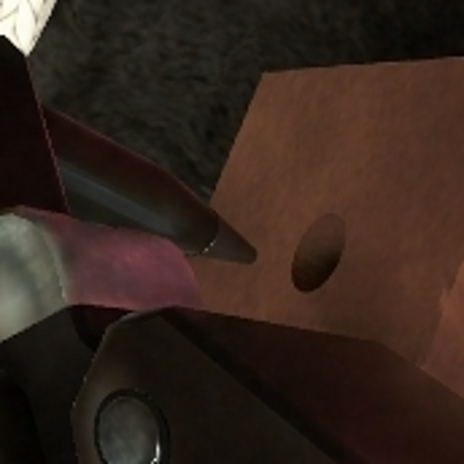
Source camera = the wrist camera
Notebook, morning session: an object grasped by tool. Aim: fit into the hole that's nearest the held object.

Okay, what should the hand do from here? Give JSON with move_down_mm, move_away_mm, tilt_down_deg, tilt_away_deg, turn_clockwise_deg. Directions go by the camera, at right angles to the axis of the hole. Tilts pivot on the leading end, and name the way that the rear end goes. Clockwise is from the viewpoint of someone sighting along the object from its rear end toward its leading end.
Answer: {"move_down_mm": -4.3, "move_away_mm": 12.9, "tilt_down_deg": 0, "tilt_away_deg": 18, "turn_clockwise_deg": 0}

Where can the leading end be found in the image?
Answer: x=251, y=256

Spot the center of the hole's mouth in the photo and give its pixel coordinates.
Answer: x=318, y=252

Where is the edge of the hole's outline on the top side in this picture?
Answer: x=336, y=213

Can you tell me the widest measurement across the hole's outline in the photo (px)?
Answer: 87 px

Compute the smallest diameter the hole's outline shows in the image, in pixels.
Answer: 45 px

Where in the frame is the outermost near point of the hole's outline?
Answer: x=339, y=261

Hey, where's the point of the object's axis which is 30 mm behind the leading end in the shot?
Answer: x=78, y=174

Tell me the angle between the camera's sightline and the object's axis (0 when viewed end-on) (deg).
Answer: 44 degrees

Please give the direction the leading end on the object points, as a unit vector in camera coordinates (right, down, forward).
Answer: [0.74, 0.38, 0.56]

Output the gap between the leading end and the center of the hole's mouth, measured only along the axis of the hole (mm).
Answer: 15.7 mm

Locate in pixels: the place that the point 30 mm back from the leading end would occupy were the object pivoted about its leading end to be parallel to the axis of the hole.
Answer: x=45, y=157
